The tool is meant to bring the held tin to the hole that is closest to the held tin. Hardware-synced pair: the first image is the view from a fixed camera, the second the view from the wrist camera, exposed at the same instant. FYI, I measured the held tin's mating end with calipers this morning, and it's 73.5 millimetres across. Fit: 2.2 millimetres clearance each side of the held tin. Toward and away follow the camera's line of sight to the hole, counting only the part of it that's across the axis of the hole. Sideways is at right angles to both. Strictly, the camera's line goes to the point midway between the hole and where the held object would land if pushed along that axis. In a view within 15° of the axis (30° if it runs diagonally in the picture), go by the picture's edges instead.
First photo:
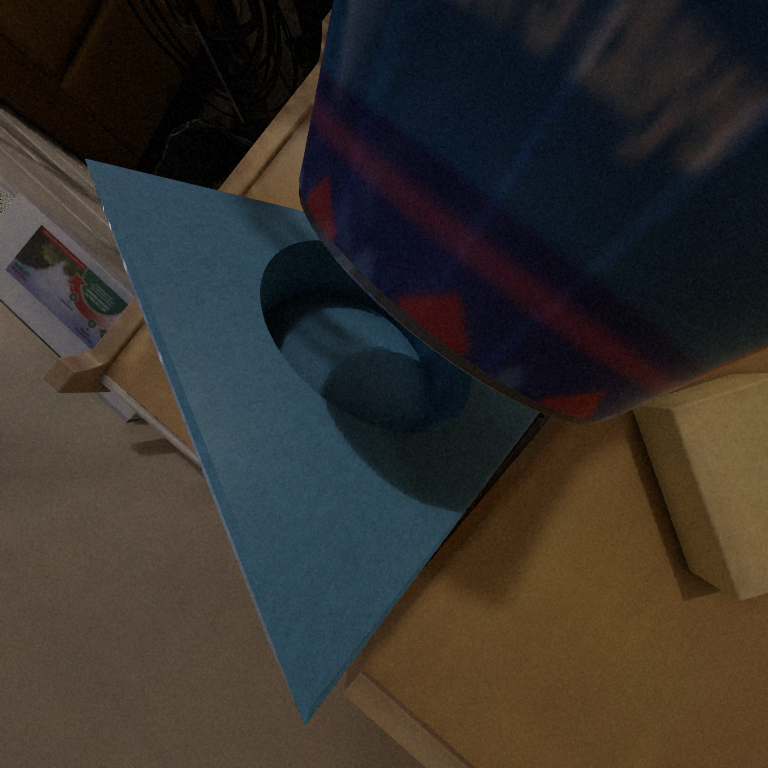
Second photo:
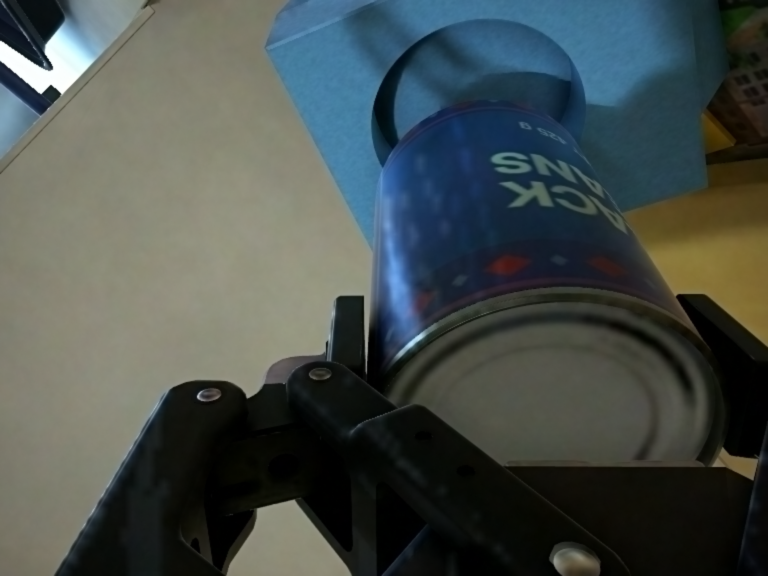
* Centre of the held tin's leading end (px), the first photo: (466, 282)
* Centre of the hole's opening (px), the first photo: (387, 322)
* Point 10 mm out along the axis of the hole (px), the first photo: (404, 301)
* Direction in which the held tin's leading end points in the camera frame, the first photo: [-0.46, 0.60, 0.66]
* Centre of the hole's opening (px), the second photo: (477, 126)
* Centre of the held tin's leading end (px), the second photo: (481, 203)
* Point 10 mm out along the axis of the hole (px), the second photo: (480, 140)
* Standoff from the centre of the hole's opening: 29.4 mm
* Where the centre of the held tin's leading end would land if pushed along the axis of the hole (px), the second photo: (473, 159)
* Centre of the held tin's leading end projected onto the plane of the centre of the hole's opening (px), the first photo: (396, 355)
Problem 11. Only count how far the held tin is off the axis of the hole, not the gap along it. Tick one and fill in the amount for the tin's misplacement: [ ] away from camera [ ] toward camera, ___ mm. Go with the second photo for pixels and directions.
Away from camera, 13.1 mm
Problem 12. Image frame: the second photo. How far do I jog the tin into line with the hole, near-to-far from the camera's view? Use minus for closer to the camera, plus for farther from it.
-13.1 mm
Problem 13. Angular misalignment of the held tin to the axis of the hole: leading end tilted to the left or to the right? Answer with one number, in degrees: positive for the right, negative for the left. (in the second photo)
-2
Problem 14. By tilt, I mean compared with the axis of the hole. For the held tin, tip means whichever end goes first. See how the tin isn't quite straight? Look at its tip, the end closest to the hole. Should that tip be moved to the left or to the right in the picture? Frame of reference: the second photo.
Right
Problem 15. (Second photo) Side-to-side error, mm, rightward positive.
-3.7 mm
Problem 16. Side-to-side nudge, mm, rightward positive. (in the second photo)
3.7 mm
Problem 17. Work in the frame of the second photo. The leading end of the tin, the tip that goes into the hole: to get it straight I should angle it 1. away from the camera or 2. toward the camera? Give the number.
2
